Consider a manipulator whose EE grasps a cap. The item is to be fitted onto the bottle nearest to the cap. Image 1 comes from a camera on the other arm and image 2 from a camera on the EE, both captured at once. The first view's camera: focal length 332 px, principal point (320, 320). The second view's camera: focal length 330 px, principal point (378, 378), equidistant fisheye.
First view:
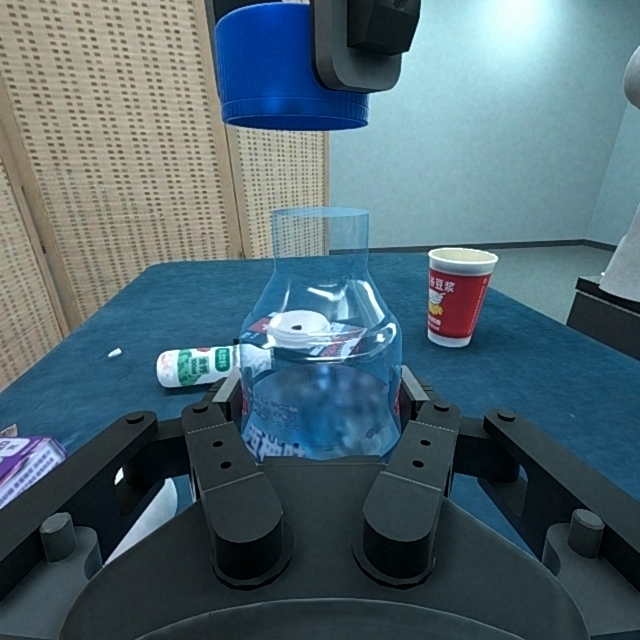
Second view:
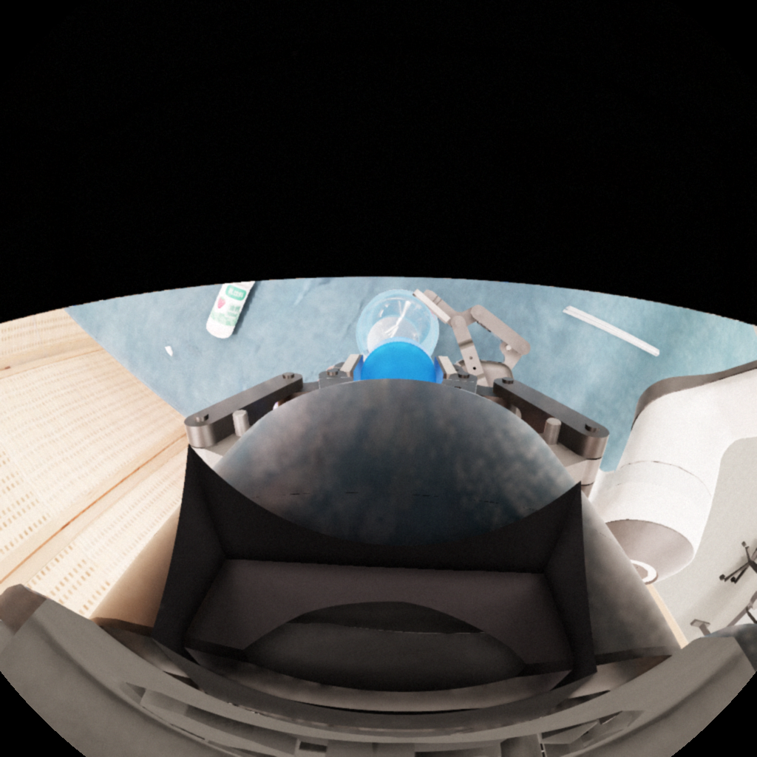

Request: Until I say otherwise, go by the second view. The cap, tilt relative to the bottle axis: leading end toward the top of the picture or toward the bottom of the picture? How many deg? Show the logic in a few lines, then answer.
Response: Leading end at (398, 371)
10 mm back along its center line: (398, 375)
If it were straight, that would be at (398, 375)
The difference has a component of 0.1 px toward the top of the picture
At about 1.77 px/mm, that's 0.1 / 1.77 = 0.1 mm
Its tail end leans asin(0.1 / 10) = 1° that way, so its leading end points toward the bottom of the picture
Answer: Down, 1°

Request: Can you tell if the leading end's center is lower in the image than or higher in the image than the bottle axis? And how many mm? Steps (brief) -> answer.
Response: Leading end at (398, 371), bottle at (393, 342)
Gap along the axis ≈ 24.6 mm
Pushed straight on, it lands at (400, 362)
Its miss has a component of 19.6 px toward the bottom of the picture
Scale that way ≈ 1.52 px/mm
Offset = 19.6 / 1.52 = 12.9 mm
Answer: Lower, 12.9 mm

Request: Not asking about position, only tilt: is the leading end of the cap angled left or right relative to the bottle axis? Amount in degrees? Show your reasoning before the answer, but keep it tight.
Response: Leading end at (398, 371)
10 mm back along its center line: (398, 375)
If it were straight, that would be at (398, 375)
The difference has a component of 0.4 px right
At about 1.82 px/mm, that's 0.4 / 1.82 = 0.2 mm
Its tail end leans asin(0.2 / 10) = 1° that way, so its leading end points left
Answer: Left, 1°

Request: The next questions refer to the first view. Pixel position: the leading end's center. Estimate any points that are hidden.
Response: (296, 124)

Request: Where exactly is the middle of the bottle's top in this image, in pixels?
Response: (320, 210)

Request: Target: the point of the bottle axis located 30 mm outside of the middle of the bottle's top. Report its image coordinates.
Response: (319, 109)

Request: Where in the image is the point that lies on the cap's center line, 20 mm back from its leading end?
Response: (294, 35)

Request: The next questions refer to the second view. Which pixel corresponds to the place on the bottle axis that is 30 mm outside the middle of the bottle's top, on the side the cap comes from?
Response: (390, 350)

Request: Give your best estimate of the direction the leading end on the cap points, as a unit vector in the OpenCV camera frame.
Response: [0.07, -0.25, 0.97]

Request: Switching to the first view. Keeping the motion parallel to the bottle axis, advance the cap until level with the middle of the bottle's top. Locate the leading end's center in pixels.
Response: (299, 215)

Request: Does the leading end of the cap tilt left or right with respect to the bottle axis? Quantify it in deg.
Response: Left, 1°

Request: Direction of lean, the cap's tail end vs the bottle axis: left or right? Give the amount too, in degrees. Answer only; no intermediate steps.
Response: Right, 1°

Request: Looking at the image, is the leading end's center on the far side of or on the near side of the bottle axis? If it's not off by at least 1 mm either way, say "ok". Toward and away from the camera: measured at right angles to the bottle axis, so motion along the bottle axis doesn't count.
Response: Near side
